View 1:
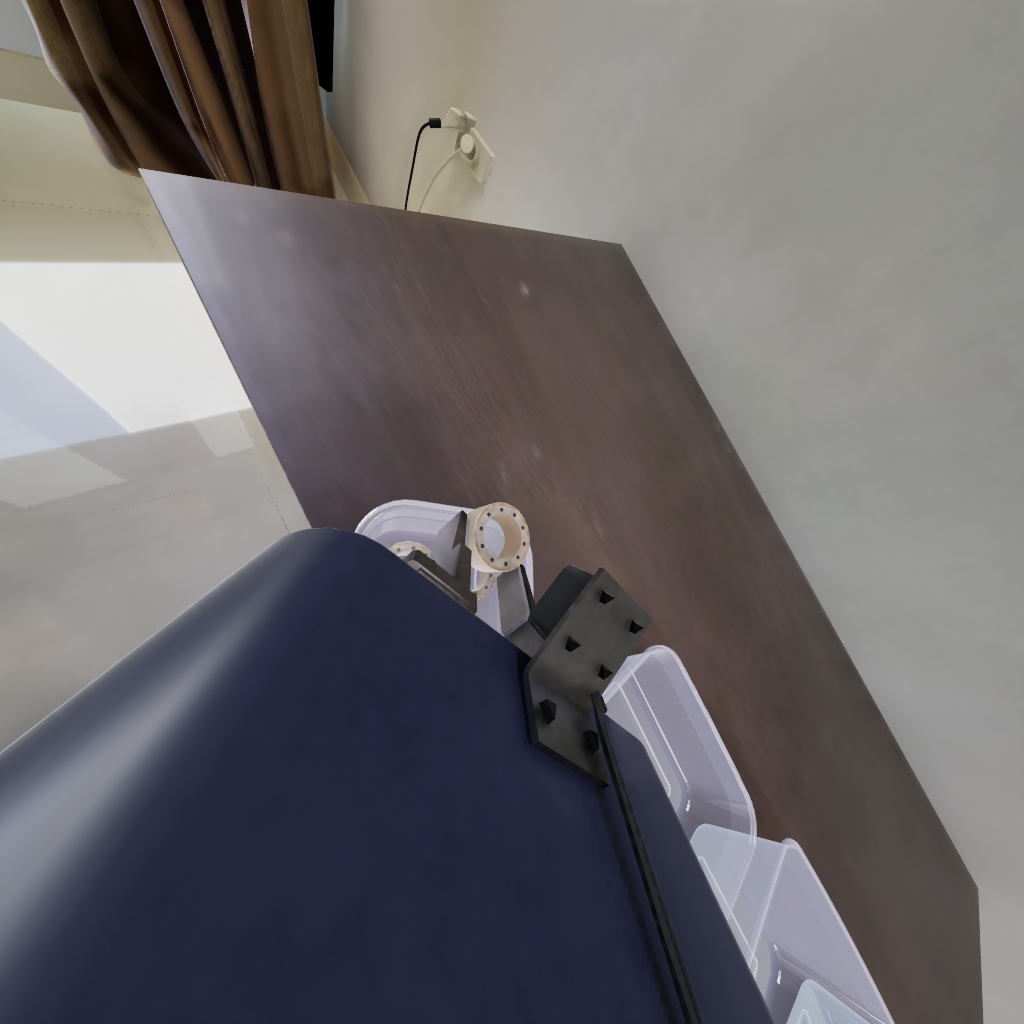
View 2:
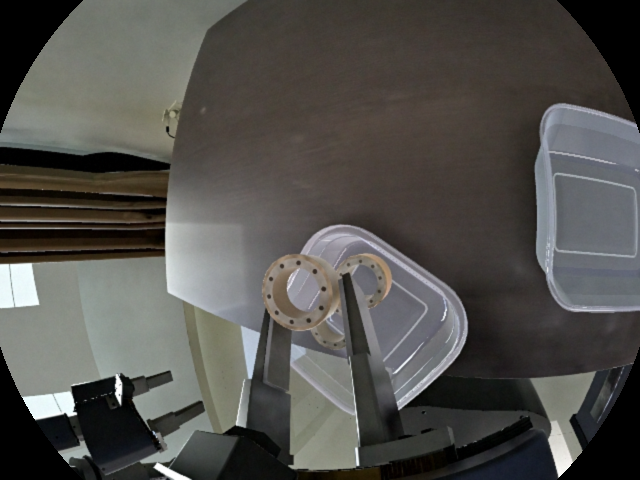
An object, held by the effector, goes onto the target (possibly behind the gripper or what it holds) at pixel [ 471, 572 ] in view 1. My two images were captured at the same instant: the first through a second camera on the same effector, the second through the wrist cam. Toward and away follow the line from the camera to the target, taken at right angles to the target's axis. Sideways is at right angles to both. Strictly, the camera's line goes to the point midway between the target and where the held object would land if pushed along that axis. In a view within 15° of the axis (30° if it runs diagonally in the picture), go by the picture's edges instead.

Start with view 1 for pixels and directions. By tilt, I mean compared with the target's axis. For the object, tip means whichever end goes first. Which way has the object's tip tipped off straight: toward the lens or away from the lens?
Toward the lens, by 7°.

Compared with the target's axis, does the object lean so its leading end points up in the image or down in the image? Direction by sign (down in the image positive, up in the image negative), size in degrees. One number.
-9
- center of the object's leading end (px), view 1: (487, 539)
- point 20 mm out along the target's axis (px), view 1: (481, 569)
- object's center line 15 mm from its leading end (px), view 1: (500, 536)
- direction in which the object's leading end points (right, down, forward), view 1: [-0.61, 0.16, 0.78]
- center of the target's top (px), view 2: (359, 282)
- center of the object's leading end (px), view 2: (307, 289)
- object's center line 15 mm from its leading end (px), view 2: (297, 292)
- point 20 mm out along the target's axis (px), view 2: (349, 288)
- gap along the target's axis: 44.8 mm
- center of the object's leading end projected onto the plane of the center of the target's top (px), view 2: (338, 277)
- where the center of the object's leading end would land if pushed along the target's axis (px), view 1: (463, 551)
